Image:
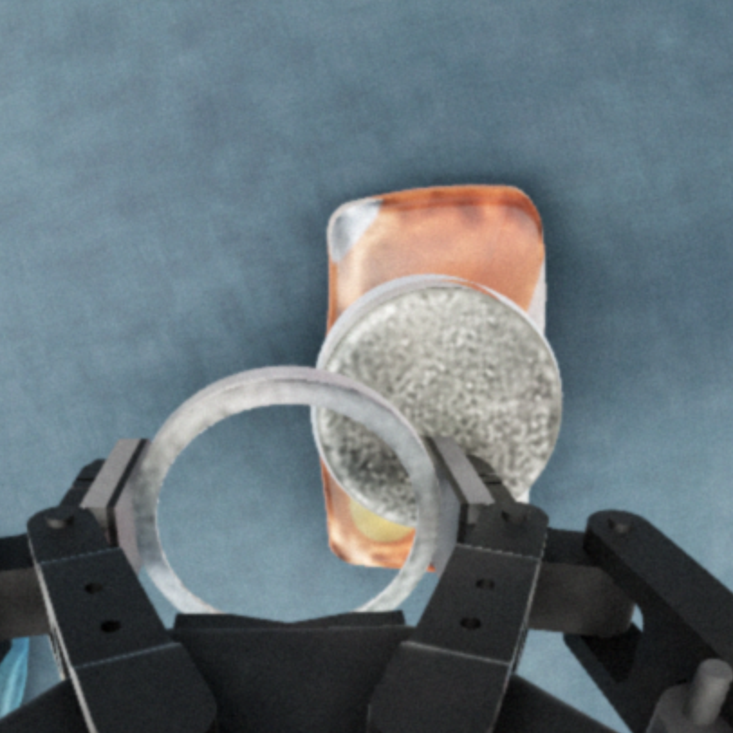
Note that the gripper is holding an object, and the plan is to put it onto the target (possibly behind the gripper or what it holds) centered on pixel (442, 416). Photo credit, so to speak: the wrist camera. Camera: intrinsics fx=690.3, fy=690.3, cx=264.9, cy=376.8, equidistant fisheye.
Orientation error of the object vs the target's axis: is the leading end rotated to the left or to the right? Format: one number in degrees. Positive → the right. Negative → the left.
-4.5
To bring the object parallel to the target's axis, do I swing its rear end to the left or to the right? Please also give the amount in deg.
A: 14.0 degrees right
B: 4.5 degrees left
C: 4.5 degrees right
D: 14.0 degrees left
B
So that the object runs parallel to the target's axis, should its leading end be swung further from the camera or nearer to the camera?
Further
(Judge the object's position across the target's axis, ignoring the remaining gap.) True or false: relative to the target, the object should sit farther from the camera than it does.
False
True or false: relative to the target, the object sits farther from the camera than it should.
True
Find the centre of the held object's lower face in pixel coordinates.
(286, 509)
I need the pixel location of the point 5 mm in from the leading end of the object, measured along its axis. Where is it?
(287, 521)
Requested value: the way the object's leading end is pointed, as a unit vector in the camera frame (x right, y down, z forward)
[0.02, -0.29, 0.96]
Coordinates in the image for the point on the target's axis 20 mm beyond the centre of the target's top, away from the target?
(456, 442)
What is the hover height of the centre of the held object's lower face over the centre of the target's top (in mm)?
14 mm
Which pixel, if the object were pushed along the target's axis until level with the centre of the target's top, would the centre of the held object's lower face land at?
(291, 486)
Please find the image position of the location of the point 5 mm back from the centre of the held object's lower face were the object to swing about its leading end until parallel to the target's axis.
(284, 519)
